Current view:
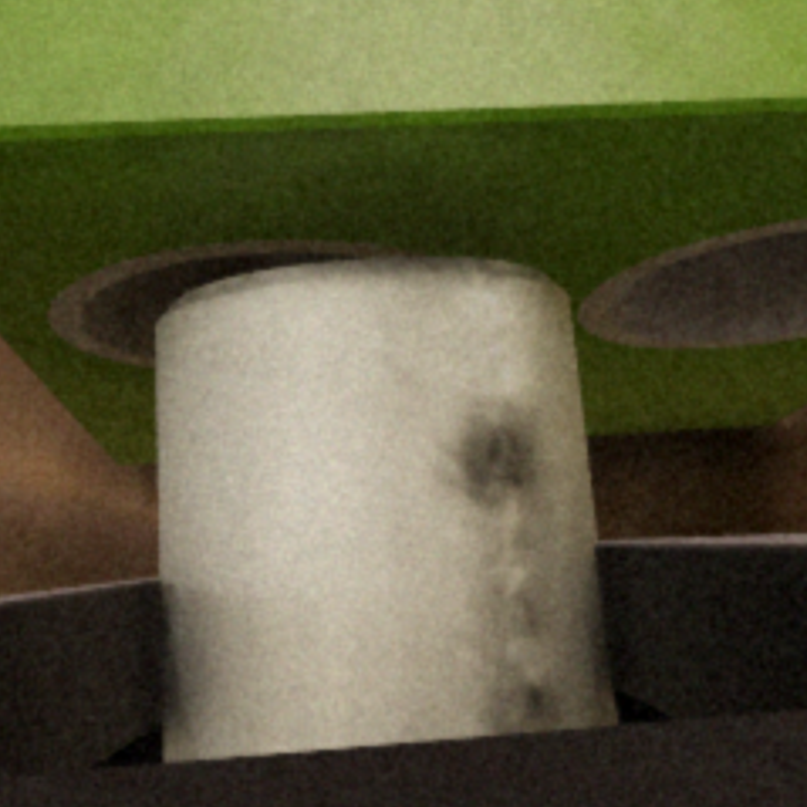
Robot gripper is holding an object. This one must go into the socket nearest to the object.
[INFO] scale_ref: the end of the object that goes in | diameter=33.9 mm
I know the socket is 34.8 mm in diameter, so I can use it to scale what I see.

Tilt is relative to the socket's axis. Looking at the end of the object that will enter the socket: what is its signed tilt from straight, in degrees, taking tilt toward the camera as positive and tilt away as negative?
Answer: 8°

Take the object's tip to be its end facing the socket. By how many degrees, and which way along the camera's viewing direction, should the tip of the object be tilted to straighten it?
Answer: 8° away from the camera

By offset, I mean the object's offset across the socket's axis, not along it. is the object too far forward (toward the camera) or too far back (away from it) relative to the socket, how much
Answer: too far forward, 14 mm

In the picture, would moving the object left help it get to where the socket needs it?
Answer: Yes

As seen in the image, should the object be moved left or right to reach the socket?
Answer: Left
